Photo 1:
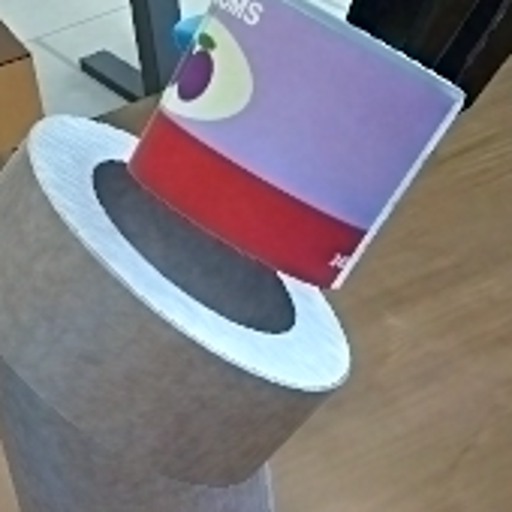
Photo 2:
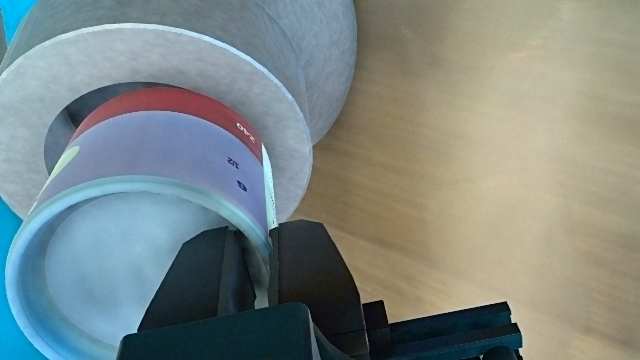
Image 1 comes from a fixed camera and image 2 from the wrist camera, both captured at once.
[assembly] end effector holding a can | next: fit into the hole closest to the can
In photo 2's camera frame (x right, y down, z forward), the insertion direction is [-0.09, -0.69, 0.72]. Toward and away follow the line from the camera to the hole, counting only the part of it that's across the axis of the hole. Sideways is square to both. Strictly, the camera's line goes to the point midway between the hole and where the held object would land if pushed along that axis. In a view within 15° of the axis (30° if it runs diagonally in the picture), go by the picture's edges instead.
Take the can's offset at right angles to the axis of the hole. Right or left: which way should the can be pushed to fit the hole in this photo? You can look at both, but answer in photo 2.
It should be pushed to the left.
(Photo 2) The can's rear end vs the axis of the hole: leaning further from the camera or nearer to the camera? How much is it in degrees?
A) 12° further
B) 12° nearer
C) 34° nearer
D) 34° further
B
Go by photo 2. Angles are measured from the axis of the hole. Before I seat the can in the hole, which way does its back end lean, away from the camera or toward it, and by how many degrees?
Toward the camera, by 12 degrees.
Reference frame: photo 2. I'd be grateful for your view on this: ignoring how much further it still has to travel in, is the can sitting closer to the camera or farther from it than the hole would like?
closer
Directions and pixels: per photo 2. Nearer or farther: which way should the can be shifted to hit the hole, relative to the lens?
Farther
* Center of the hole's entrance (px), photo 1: (196, 244)
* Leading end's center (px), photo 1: (232, 225)
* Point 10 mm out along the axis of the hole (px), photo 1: (220, 215)
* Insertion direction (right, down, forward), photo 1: [-0.55, 0.68, 0.47]
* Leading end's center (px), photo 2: (170, 180)
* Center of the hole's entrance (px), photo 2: (152, 166)
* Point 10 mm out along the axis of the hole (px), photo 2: (149, 187)
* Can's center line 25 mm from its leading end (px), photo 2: (161, 226)
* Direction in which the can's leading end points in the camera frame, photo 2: [-0.08, -0.51, 0.86]
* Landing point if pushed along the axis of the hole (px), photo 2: (172, 162)
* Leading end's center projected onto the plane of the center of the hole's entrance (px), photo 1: (212, 249)
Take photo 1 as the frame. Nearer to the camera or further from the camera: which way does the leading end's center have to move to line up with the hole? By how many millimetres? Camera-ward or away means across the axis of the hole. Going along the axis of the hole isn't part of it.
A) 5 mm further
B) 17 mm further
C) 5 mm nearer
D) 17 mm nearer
C
